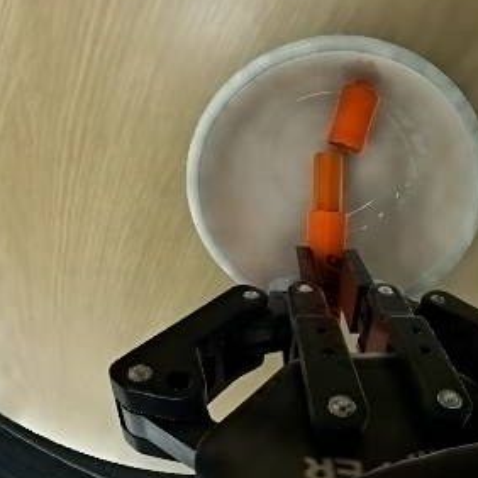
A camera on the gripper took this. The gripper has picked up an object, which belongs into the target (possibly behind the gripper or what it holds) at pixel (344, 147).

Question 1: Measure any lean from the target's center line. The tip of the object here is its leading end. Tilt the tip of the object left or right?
Right
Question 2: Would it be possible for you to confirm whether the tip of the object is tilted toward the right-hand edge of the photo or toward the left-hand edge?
It is tilted toward the left-hand edge.
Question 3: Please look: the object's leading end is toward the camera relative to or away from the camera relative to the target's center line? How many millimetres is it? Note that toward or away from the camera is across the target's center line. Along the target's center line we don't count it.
Hard to tell from this view: probably between 11.0 mm toward and 7.0 mm away. A closer look or another angle would help.
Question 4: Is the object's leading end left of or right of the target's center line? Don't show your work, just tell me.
Left
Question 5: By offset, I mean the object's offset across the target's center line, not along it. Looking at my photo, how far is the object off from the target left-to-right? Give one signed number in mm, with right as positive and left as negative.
-5.8 mm
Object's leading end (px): (328, 155)
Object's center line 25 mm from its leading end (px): (327, 208)
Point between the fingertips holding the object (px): (323, 267)
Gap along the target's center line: 5.6 mm
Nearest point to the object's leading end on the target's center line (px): (340, 158)
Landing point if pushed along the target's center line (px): (332, 144)
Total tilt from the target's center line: 17°
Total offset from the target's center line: 6.1 mm
